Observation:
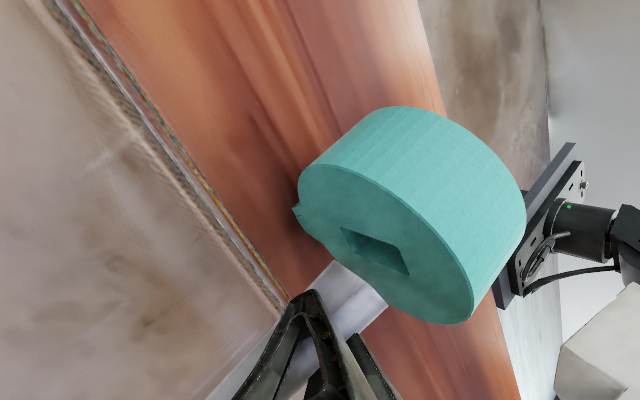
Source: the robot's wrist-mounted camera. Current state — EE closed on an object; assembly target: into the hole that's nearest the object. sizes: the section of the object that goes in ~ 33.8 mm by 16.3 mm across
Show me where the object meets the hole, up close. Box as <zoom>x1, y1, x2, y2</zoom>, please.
<zoom>270, 200, 450, 380</zoom>
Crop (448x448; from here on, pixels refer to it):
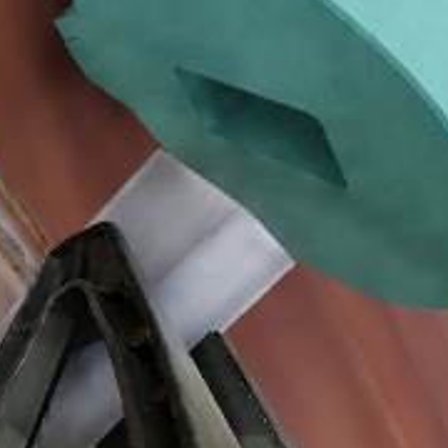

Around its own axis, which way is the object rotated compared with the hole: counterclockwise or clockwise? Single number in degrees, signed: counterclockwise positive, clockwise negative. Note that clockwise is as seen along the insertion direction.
9

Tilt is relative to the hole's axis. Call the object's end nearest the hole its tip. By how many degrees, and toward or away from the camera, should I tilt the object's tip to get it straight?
13 degrees, away from the camera.

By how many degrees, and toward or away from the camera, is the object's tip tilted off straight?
13 degrees, toward the camera.

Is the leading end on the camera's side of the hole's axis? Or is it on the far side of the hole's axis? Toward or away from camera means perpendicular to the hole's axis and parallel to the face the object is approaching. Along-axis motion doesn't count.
far side

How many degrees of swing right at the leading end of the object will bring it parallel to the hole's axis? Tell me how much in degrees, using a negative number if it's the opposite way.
-1
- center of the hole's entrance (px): (255, 124)
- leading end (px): (222, 201)
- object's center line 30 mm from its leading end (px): (110, 327)
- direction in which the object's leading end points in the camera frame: [0.69, -0.70, 0.18]

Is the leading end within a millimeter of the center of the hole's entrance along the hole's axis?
no
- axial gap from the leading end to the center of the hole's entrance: 12.0 mm
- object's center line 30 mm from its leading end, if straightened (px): (112, 327)
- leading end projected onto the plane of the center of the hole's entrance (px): (262, 156)
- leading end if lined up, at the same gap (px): (214, 170)
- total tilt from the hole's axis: 13 degrees
